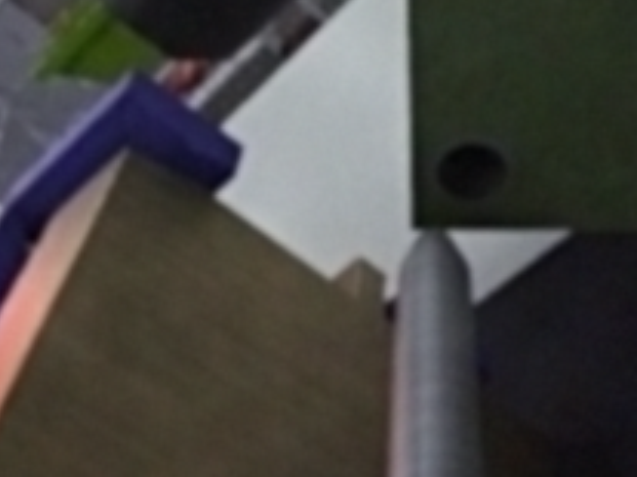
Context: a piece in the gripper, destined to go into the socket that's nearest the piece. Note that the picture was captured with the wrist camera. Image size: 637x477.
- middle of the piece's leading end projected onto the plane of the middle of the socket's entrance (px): (434, 131)
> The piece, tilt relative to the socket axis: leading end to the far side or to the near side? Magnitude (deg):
far side, 8.8 deg
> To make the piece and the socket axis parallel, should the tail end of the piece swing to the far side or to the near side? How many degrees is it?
far side, 8.8 deg
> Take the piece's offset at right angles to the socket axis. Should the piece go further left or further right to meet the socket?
right
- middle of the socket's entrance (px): (472, 171)
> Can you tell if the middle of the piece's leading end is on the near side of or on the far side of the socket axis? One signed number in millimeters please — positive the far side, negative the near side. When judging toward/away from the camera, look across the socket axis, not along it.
-6.9
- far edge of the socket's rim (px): (472, 200)
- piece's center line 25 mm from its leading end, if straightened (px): (432, 467)
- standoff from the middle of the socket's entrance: 20.2 mm
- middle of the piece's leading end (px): (433, 246)
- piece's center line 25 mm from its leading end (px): (436, 433)
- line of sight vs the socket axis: 40.8 deg
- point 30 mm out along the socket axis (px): (481, 366)
